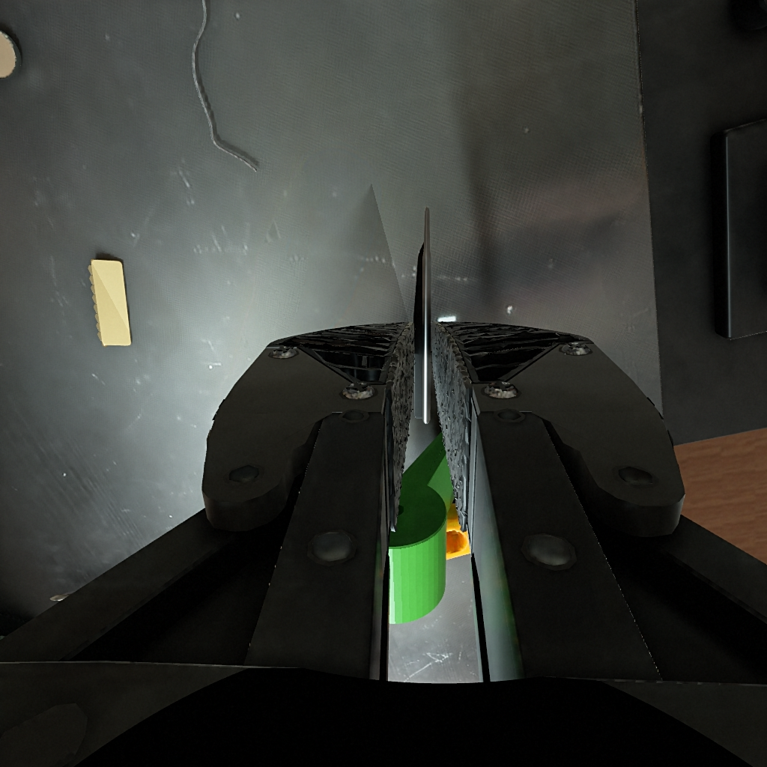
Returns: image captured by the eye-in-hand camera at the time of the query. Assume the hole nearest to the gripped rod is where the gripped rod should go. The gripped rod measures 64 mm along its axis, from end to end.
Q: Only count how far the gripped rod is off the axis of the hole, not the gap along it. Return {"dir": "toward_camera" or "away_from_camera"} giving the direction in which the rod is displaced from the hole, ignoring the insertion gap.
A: {"dir": "away_from_camera"}

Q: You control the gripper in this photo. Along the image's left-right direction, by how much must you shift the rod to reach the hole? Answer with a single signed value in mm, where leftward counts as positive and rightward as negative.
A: +10.2 mm

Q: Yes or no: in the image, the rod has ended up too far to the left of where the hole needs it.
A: No

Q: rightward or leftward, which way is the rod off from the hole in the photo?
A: rightward

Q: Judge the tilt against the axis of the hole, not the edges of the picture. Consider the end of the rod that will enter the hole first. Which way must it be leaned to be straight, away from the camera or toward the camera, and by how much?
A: Toward the camera, 2°

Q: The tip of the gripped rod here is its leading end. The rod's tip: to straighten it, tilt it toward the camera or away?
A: Toward, by 2°.

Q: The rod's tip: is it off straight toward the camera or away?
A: Away, by 2°.
